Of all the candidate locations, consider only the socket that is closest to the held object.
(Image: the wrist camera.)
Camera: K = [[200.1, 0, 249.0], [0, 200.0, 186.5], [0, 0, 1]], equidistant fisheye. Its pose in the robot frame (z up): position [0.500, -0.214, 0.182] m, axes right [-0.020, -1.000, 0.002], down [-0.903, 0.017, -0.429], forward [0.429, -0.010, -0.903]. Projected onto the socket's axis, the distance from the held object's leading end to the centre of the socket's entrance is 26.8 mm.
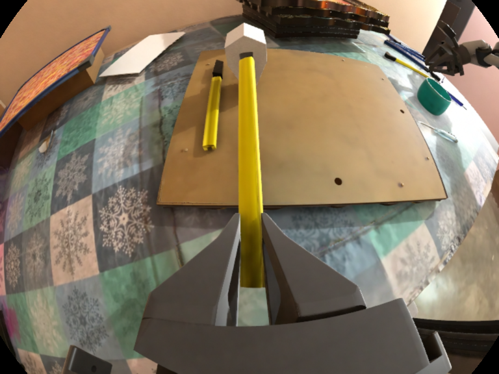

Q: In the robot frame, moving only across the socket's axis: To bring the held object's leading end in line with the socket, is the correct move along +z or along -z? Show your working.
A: Move right ≈ 0.1 mm, along [0.00, -1.00, 0.01]
Move to the far side ≈ 8.3 mm, along [0.00, -0.01, -1.00]
z: 0.1 × 0.01 + 8.3 × -1.0 = -8.3 mm
Answer: -z
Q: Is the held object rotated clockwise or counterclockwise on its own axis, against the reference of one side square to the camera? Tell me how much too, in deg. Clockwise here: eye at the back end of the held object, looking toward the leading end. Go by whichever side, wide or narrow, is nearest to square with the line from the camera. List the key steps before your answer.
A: Across its leading end, its midline runs from (239, 62) to (253, 58)
Square to the camera, that would run from (239, 60) to (253, 60)
So it's rolled about 21° counterclockwise
Answer: 21° counterclockwise
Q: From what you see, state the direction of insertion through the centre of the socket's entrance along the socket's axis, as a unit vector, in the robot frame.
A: [1.00, 0.00, 0.00]
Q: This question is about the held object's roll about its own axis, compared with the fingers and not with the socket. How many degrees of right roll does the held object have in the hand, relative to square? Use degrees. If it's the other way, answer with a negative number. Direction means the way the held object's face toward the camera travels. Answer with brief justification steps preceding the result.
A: Across its leading end, its midline runs from (239, 62) to (253, 58)
Square in the fingers, that would run from (239, 60) to (253, 60)
So it's rolled about 22° left
Answer: -22
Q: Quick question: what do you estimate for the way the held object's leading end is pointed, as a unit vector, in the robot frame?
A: [0.99, 0.01, 0.16]
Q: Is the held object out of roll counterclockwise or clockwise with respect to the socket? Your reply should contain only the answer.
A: counterclockwise
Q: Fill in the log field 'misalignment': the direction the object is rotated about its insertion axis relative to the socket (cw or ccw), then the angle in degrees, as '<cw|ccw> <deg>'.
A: ccw 17
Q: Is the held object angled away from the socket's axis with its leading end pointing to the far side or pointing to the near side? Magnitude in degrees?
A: 9° to the near side
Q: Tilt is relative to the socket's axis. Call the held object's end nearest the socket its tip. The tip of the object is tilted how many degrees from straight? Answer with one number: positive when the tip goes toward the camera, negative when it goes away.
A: +9°
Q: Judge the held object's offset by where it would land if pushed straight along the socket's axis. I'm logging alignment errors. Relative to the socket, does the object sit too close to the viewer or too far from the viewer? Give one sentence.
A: It sits too close to the viewer.
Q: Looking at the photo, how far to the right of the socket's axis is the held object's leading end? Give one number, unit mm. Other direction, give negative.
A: -0.1
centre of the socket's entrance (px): (246, 55)
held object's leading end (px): (246, 60)
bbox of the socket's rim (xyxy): [239, 51, 253, 59]
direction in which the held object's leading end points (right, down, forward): [-0.02, -0.96, 0.28]
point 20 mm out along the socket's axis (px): (246, 64)
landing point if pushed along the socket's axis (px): (246, 48)
